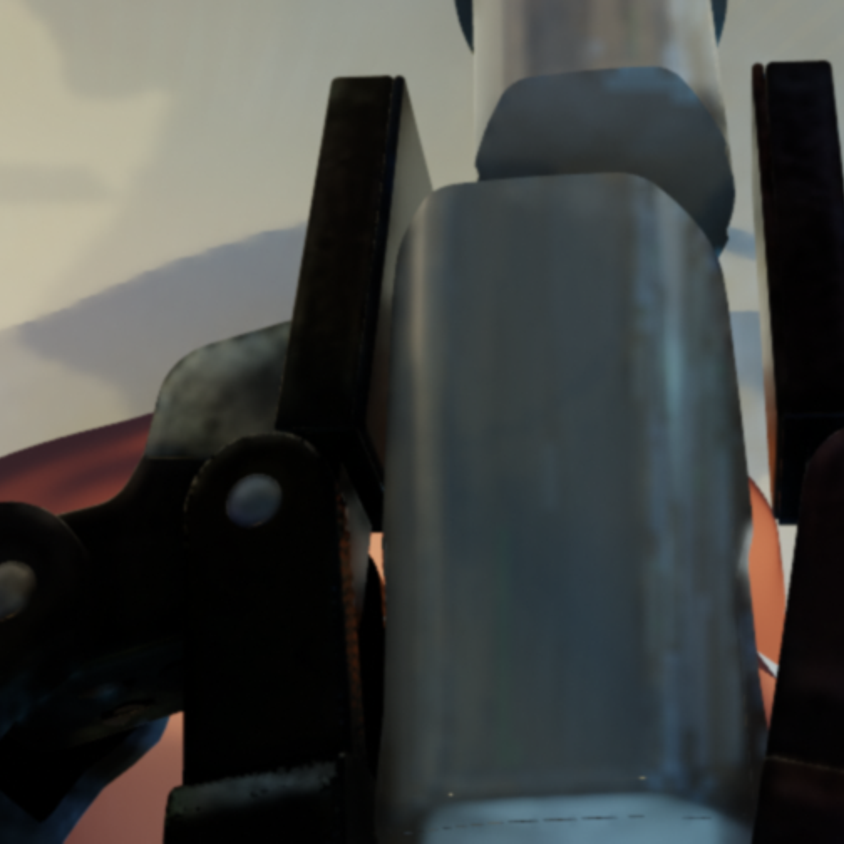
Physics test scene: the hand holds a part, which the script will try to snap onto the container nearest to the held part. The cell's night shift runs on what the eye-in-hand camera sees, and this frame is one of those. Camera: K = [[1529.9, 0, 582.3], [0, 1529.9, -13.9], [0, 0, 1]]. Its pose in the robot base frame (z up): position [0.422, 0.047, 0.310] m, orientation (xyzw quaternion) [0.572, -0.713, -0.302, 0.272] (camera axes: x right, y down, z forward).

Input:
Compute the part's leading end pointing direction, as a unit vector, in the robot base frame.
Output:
[0.10, -0.03, -0.99]
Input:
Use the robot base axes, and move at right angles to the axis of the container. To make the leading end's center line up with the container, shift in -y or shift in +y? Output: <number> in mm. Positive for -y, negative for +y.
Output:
4.0
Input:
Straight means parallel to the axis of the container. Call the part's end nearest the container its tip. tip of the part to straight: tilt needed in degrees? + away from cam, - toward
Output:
+6°
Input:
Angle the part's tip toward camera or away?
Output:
away
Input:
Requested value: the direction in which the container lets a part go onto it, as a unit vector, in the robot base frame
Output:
[0.00, 0.00, -1.00]
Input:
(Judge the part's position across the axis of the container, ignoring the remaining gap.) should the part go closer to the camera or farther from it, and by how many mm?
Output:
farther from the camera, 1.6 mm
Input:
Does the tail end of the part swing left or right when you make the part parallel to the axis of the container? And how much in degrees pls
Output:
right, 1°
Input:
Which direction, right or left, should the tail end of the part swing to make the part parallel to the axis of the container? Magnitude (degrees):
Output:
right, 1°
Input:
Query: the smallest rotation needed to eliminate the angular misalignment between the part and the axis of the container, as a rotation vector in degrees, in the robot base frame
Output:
[2, 6, 0]
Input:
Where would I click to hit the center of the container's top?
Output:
[604, 204]
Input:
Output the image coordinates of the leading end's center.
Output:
[562, 298]
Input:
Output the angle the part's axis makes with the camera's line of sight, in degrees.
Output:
65°
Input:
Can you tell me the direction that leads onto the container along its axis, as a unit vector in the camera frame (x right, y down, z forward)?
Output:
[-0.04, -0.74, 0.67]
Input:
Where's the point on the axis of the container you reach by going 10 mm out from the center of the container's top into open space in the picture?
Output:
[610, 296]
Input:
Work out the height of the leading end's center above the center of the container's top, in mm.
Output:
10.8 mm
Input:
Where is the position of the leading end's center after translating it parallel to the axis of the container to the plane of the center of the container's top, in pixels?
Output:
[558, 197]
